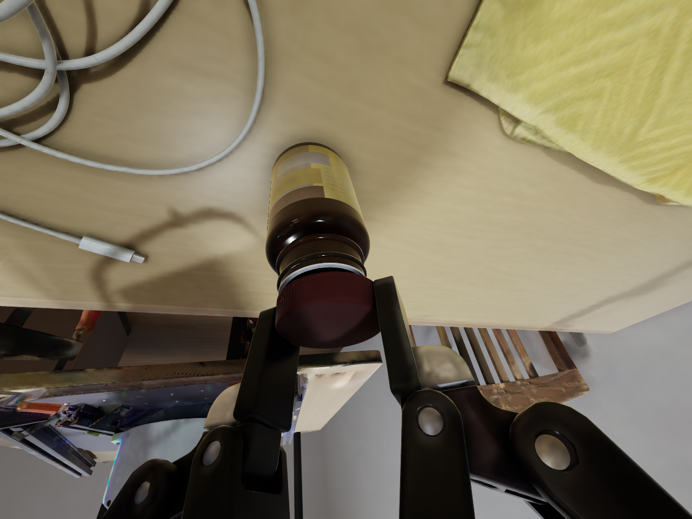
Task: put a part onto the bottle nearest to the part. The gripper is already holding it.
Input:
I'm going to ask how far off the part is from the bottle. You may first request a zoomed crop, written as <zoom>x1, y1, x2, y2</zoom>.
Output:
<zoom>250, 220, 410, 380</zoom>
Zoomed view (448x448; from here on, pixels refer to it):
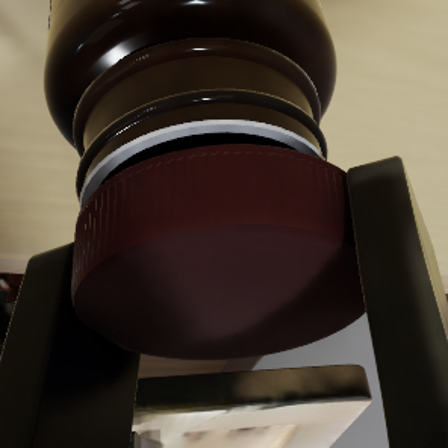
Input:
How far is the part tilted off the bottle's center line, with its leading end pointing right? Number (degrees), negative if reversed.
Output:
4
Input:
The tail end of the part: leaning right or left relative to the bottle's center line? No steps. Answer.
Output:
left
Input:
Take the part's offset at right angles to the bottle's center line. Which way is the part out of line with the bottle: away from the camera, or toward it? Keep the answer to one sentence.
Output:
It is out of line away from the camera.
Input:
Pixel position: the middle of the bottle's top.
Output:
(209, 204)
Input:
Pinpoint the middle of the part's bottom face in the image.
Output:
(226, 233)
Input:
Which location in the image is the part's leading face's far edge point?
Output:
(234, 296)
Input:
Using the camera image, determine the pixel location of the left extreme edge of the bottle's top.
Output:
(81, 223)
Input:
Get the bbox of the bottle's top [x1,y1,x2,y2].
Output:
[78, 123, 331, 267]
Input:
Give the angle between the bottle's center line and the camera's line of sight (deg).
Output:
57°
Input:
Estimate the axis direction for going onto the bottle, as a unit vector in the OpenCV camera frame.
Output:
[-0.16, -0.75, 0.65]
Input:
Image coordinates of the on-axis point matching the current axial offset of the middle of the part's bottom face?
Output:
(211, 223)
